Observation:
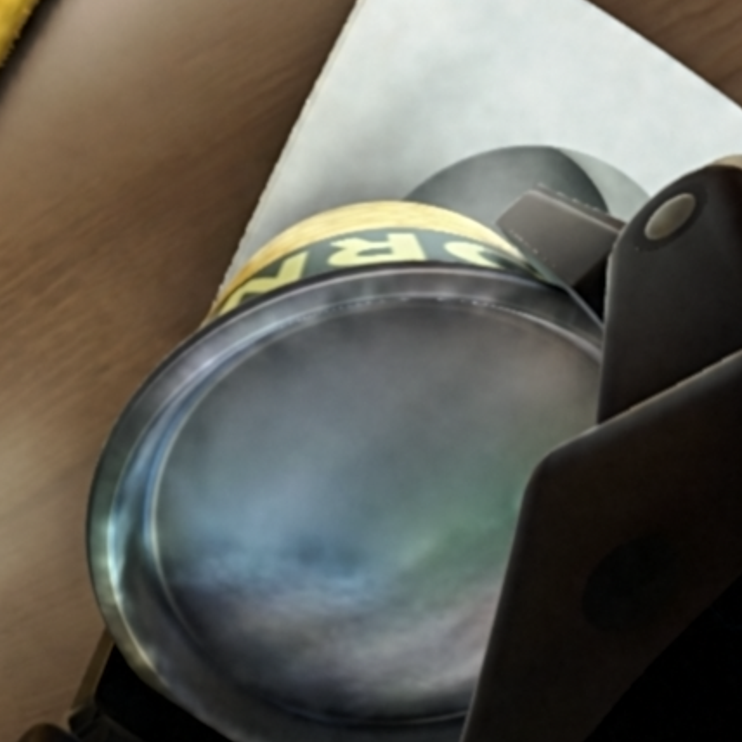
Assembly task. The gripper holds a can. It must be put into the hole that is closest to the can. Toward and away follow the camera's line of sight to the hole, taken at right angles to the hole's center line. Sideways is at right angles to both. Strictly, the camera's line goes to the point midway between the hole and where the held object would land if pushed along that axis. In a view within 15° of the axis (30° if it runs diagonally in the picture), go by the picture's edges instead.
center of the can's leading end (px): (387, 387)
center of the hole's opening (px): (527, 328)
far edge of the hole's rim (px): (583, 463)
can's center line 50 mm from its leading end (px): (408, 560)
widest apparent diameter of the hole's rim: 357 px
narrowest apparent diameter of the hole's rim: 322 px
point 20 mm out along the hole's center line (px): (563, 375)
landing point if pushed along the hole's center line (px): (385, 378)
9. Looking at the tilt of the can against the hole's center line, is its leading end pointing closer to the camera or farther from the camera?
farther
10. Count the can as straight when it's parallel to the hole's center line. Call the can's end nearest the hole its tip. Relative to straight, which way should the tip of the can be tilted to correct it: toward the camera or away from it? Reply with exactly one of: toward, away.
toward
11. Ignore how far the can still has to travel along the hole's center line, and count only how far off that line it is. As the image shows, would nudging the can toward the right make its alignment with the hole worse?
No
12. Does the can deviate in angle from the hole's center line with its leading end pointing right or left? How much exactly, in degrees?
right, 1°
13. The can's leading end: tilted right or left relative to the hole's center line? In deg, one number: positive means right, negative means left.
1
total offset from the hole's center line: 26.4 mm
